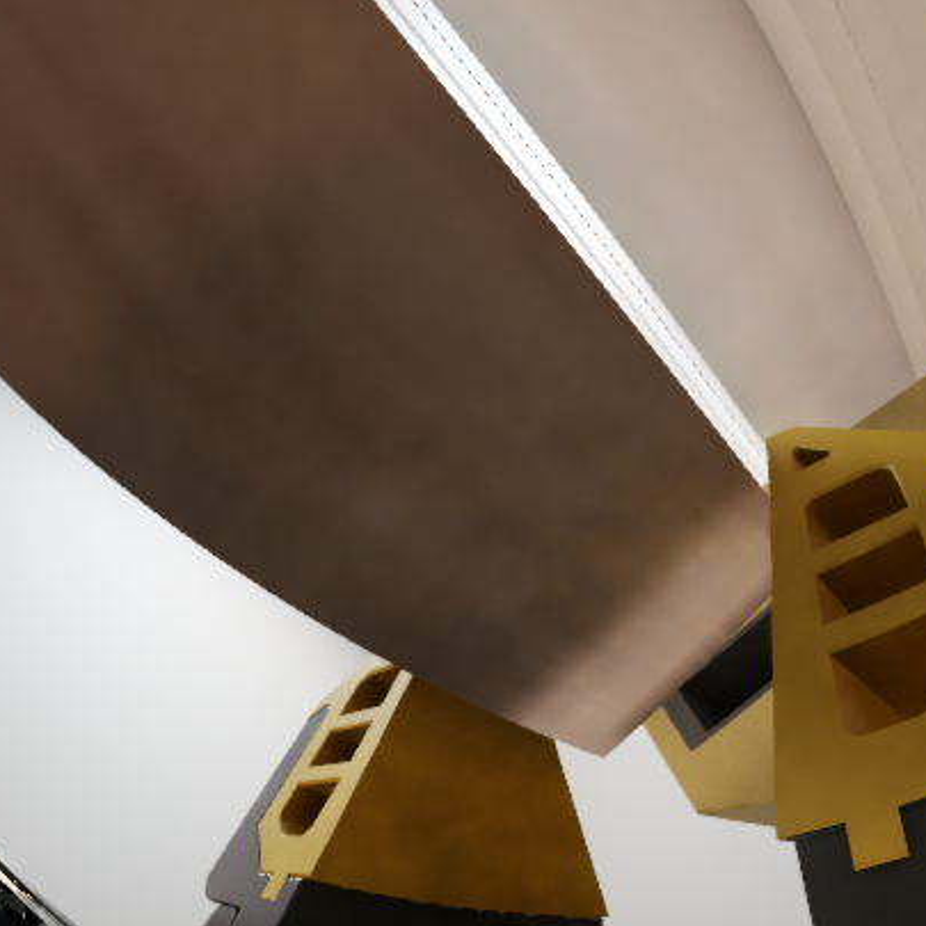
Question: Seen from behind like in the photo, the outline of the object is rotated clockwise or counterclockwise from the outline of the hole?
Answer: counterclockwise
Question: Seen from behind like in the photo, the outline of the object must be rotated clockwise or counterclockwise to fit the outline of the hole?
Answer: clockwise
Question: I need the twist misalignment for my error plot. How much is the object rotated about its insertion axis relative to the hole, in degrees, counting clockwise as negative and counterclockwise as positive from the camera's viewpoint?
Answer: 6°
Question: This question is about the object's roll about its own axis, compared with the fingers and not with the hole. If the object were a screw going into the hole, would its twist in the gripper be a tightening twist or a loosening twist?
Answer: It would be a loosening twist of 30 degrees.
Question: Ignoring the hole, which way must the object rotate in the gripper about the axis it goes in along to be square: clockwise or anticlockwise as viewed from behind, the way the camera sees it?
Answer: clockwise
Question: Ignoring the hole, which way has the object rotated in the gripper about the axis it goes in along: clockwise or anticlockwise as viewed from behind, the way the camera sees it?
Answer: anticlockwise
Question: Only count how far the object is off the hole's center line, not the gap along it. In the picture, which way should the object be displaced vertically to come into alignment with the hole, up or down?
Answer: Up
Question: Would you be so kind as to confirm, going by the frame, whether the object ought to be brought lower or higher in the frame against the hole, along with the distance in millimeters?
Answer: Higher, 12.7 mm
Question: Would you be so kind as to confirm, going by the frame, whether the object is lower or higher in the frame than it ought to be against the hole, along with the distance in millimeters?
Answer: Lower, 12.7 mm
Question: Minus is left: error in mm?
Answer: -2.6 mm
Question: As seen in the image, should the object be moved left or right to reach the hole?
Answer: Right
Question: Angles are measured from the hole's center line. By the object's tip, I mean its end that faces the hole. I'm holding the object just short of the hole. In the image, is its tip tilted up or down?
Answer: Down
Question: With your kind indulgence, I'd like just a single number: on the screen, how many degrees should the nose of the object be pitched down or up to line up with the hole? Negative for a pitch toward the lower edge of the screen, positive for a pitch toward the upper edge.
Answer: +2°
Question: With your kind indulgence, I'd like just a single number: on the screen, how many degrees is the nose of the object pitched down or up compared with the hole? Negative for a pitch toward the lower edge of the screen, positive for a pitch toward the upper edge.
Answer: -2°
